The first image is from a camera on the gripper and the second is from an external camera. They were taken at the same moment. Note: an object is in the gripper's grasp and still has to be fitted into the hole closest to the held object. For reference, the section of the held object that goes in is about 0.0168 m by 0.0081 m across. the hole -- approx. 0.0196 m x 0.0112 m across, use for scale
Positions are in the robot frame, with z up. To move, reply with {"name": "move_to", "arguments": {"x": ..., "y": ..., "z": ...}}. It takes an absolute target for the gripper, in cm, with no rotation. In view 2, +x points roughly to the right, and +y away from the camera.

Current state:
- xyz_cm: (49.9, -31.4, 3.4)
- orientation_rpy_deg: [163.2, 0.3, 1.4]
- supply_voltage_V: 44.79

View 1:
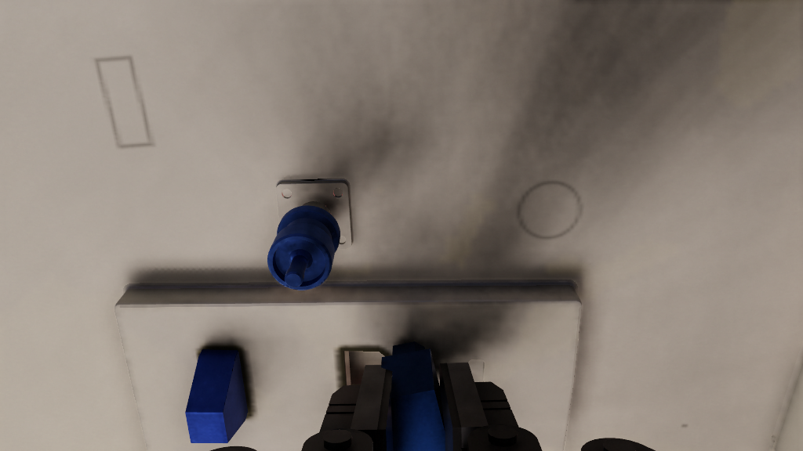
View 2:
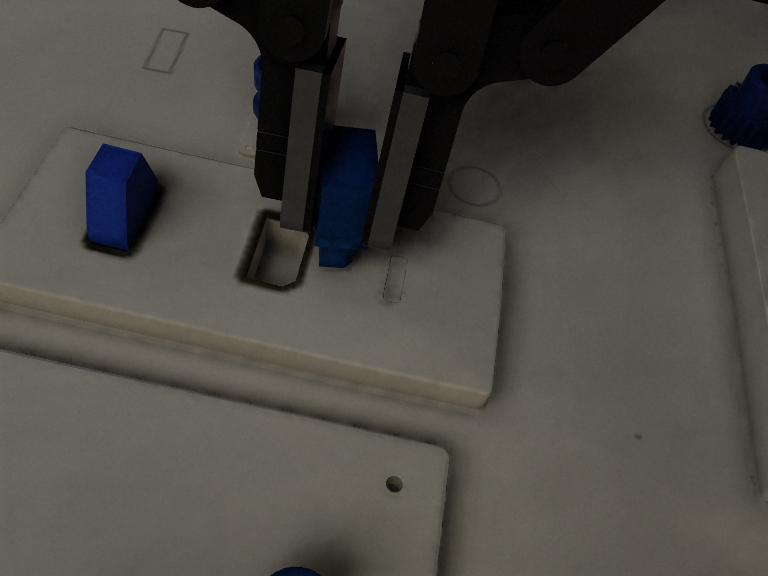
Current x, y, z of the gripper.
(49.9, -31.4, 3.4)

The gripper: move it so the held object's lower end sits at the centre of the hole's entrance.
{"name": "move_to", "arguments": {"x": 48.7, "y": -31.9, "z": 3.2}}
